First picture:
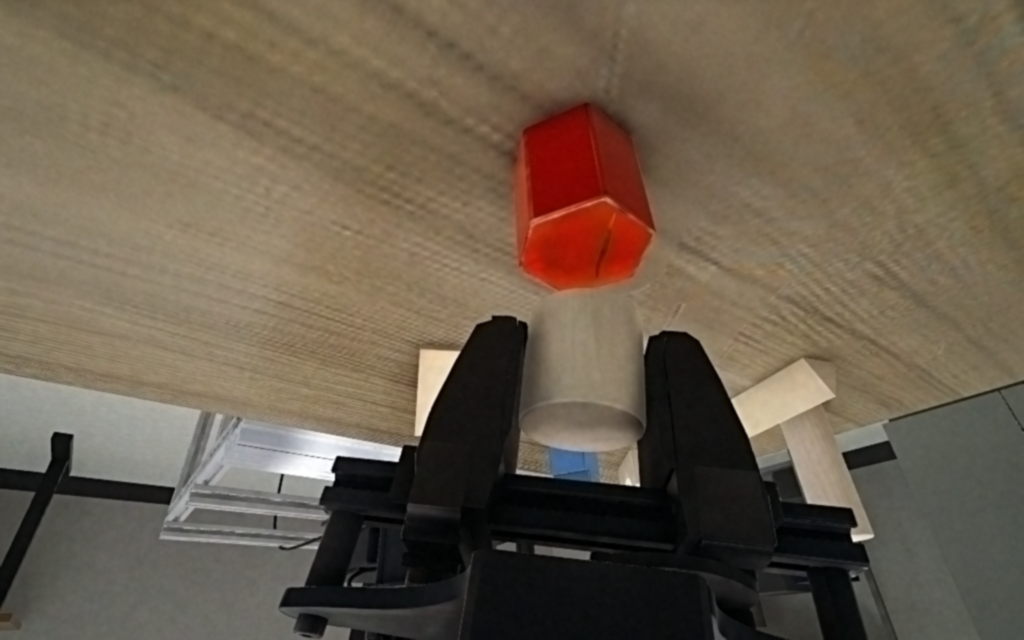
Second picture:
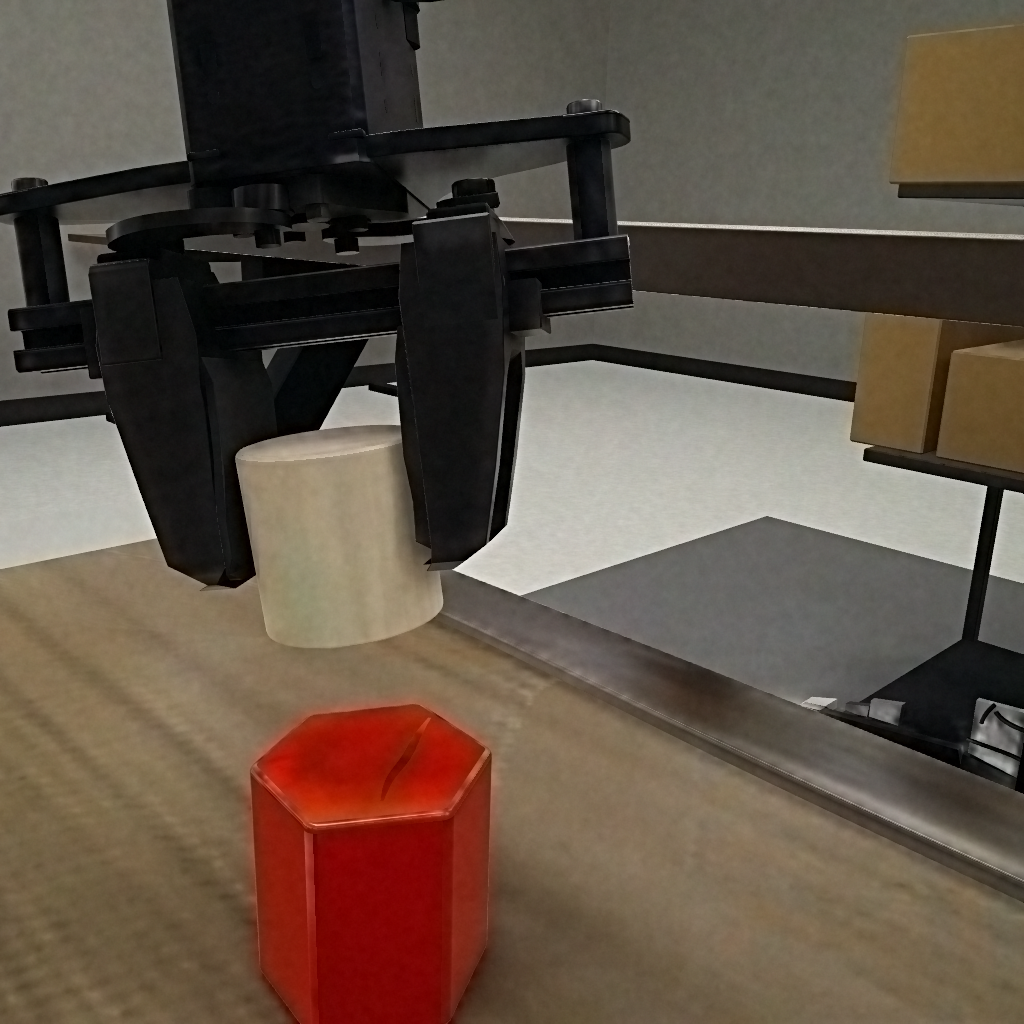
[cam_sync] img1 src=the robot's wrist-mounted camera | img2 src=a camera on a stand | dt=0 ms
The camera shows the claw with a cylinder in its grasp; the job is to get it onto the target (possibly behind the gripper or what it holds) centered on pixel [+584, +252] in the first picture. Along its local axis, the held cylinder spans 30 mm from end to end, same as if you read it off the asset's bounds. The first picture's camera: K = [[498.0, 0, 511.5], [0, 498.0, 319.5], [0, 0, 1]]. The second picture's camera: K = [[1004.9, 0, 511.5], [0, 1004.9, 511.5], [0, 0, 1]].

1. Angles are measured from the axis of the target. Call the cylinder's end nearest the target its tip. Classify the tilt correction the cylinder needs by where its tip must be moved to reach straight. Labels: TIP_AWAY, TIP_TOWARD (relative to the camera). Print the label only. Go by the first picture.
TIP_TOWARD
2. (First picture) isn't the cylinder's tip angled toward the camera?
no
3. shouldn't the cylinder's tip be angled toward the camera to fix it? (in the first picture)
yes
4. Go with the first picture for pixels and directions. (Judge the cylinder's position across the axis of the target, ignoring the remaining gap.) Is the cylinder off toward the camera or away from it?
toward
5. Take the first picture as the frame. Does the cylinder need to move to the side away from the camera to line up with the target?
Yes
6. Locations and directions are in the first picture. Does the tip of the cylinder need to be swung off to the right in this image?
No.
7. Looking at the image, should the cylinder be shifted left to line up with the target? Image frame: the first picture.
No
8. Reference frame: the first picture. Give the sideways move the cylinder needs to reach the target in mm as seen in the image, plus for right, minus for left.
+2 mm
